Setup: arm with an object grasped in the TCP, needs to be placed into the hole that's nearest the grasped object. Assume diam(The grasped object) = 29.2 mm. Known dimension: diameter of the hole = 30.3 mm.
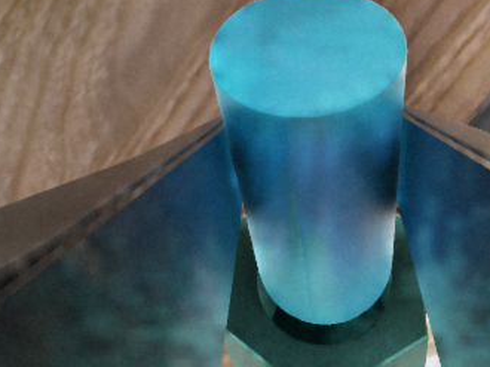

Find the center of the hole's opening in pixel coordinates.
(323, 269)

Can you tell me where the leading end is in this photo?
(324, 252)

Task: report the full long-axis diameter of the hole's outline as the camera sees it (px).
135

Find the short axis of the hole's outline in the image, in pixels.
133

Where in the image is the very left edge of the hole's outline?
(256, 277)

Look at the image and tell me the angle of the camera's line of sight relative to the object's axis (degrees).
28

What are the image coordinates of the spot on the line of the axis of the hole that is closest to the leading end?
(321, 253)

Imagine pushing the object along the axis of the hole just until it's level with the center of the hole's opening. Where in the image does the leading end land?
(326, 269)

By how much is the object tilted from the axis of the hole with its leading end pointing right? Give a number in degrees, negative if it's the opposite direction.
-1

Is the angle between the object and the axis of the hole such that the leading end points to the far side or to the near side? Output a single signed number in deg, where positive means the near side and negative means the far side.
-3

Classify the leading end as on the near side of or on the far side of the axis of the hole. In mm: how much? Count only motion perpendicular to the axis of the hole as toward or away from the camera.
0.1 mm to the far side
